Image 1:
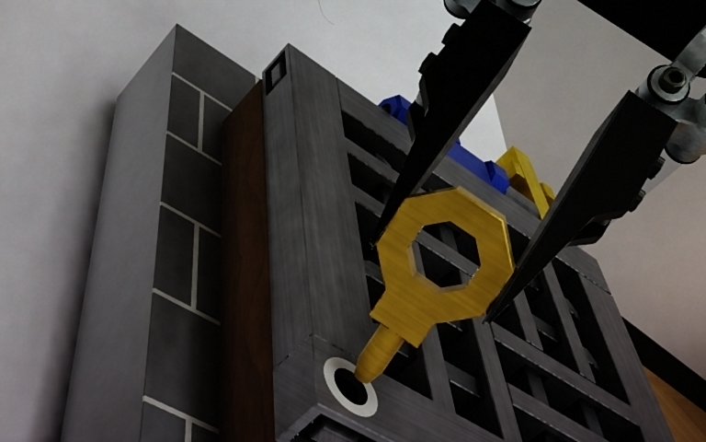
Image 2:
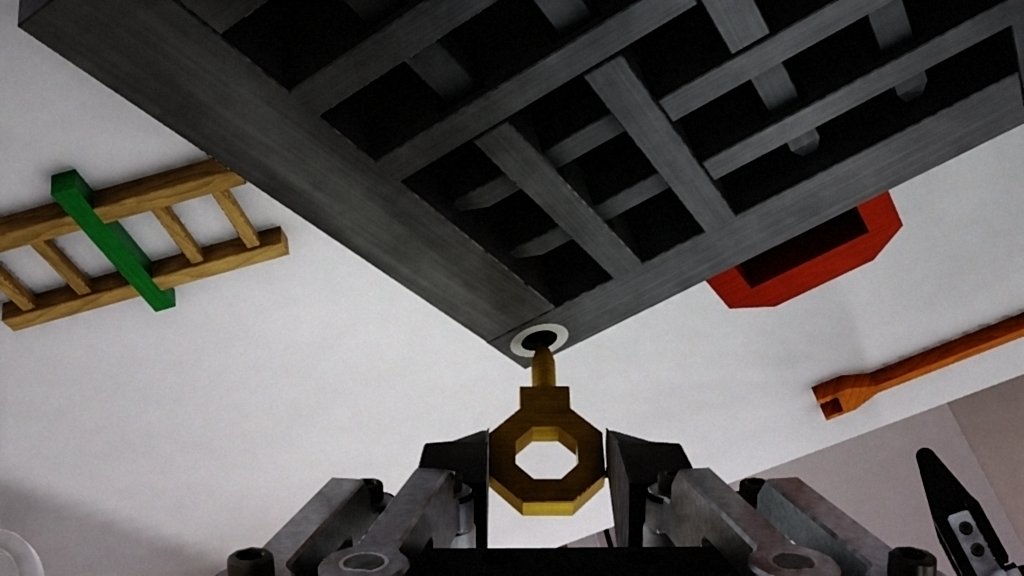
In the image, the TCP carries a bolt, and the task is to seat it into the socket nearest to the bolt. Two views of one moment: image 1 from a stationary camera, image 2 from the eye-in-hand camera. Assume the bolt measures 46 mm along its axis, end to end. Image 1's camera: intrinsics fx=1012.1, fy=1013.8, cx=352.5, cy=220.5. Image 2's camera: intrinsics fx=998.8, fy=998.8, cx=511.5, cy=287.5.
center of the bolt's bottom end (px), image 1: (360, 378)
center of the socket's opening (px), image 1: (350, 386)
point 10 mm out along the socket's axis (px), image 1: (382, 359)
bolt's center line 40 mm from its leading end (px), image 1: (465, 225)
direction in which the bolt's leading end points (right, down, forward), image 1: [-0.53, 0.81, 0.26]
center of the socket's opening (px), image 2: (539, 340)
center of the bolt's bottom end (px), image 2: (542, 350)
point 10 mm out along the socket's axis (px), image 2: (548, 374)
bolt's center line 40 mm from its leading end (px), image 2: (547, 487)
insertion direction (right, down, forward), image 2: [-0.22, -0.81, 0.55]
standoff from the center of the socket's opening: 3.0 mm
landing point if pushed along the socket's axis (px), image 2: (540, 340)
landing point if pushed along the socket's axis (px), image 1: (351, 386)
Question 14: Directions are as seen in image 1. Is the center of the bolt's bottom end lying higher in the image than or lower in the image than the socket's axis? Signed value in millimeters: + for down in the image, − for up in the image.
0.2
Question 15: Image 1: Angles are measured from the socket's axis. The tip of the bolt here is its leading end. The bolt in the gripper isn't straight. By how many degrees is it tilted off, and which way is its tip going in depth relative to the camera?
8°, tip toward the camera
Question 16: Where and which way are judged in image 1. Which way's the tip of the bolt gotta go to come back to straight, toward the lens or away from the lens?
Away
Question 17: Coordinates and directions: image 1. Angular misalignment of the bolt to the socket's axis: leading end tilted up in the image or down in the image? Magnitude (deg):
down, 14°
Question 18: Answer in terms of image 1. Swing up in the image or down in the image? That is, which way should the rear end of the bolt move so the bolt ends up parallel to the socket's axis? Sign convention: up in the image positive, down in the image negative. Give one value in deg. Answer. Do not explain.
-14
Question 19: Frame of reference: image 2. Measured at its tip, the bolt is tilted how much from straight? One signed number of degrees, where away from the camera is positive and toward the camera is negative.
+12°
